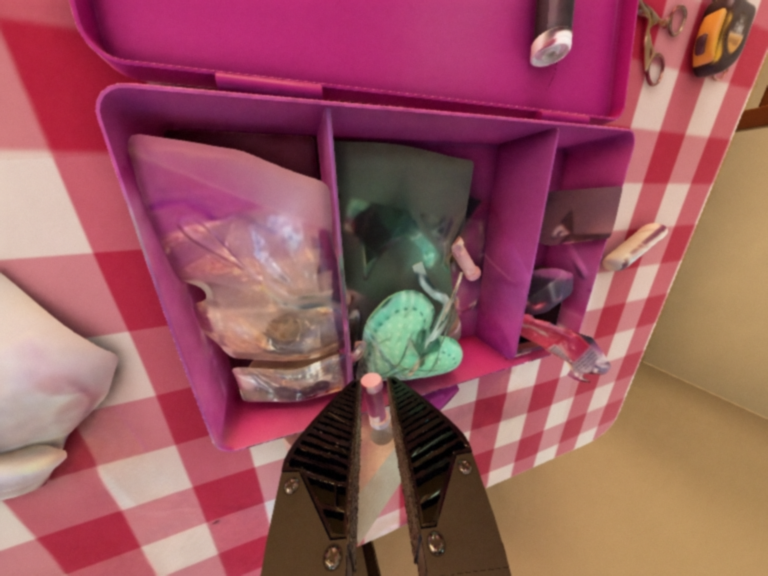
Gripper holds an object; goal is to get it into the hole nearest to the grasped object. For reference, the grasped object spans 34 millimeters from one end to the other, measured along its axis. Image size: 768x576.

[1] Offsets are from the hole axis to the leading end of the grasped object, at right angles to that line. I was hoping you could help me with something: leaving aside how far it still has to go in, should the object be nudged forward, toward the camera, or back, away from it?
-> back
